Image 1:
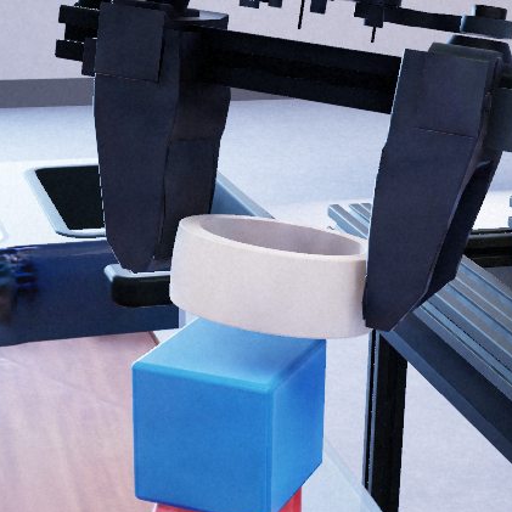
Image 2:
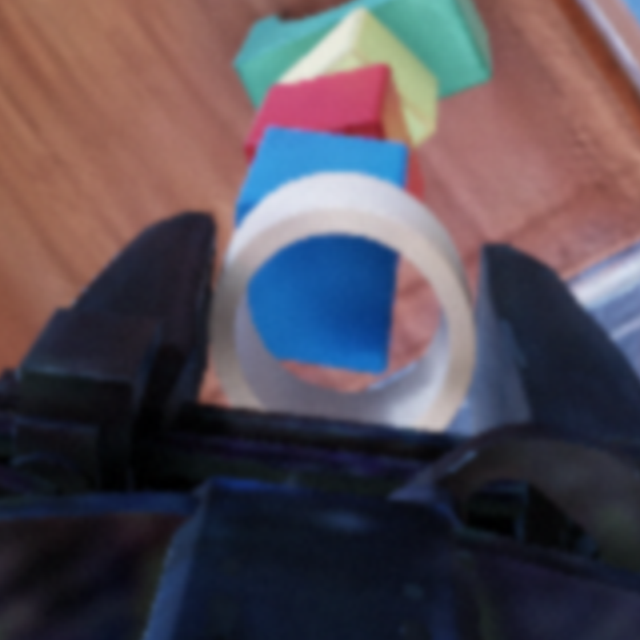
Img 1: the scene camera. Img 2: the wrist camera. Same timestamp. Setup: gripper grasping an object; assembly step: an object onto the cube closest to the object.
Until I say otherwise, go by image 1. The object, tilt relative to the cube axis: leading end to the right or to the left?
Left

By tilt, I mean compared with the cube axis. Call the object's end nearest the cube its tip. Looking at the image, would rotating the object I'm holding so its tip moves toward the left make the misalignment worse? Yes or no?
Yes

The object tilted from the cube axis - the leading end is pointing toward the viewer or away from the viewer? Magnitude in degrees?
Toward, 7°

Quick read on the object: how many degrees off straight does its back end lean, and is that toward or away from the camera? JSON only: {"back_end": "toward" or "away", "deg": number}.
{"back_end": "away", "deg": 7}

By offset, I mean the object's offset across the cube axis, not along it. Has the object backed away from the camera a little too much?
Yes

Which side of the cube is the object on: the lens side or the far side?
the far side
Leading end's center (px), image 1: (272, 311)
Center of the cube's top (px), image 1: (232, 347)
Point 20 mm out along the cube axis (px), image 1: (233, 248)
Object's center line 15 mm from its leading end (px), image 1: (283, 235)
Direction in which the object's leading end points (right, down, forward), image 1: [-0.15, 0.96, 0.23]
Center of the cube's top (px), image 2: (311, 291)
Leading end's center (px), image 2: (344, 293)
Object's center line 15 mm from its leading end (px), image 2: (341, 340)
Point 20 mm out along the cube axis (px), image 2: (293, 370)
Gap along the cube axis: 7 mm
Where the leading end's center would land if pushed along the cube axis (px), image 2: (348, 269)
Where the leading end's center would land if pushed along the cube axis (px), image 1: (271, 343)

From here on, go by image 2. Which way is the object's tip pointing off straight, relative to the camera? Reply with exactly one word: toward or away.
away

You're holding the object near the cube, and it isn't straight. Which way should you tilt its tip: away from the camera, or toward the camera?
toward

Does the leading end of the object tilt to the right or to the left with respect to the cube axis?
Left

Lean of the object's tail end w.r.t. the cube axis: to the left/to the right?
Right
